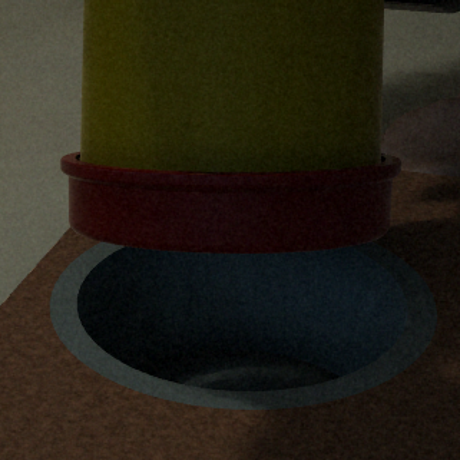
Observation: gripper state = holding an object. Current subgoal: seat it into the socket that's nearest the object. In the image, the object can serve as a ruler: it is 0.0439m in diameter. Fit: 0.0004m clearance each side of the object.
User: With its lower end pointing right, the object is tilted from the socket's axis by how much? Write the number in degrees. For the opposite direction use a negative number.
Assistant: 0

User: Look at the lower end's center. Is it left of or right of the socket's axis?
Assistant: left

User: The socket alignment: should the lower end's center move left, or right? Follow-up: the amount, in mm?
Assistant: right, 2.0 mm

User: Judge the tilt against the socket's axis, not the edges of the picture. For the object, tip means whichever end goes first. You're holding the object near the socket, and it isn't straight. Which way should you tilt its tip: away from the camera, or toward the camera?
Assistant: away

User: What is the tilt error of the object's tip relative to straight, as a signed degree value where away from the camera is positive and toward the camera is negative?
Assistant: -18°

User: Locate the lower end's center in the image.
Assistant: [226, 228]

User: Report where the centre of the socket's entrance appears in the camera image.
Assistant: [239, 297]

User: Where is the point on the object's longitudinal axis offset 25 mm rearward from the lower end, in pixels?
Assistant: [230, 34]

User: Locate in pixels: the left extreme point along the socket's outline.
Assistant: [78, 293]

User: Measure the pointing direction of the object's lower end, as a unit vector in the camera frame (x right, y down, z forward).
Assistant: [0.00, 0.98, 0.22]

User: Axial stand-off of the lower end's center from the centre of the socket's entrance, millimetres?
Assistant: 10.4 mm

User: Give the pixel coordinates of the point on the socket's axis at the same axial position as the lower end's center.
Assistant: [241, 229]

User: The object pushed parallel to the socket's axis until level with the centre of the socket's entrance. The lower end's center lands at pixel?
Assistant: [224, 295]
